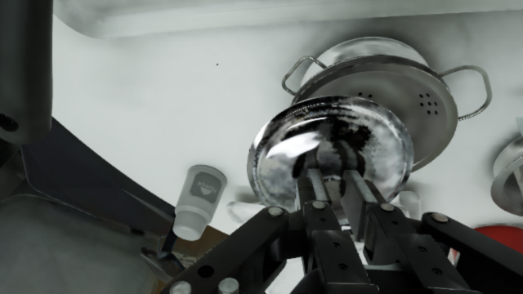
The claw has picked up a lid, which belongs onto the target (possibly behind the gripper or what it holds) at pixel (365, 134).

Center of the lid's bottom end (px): (327, 169)
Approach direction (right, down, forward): [0.17, -0.72, 0.68]
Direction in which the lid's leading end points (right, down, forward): [0.05, -0.55, 0.83]
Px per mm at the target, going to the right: 1.7
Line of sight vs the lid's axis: 39°
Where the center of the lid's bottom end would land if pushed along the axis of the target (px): (328, 139)

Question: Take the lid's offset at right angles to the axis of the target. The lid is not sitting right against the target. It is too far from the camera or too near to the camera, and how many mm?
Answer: Too far from the camera, by 3.1 mm.

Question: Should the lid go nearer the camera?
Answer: Yes

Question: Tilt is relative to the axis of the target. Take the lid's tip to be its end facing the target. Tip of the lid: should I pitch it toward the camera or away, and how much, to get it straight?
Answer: Toward, 12°

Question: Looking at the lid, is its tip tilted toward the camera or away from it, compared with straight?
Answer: away

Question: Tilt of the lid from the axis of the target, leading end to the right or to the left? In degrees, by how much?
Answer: Left, 10°

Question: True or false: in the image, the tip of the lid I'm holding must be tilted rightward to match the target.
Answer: True
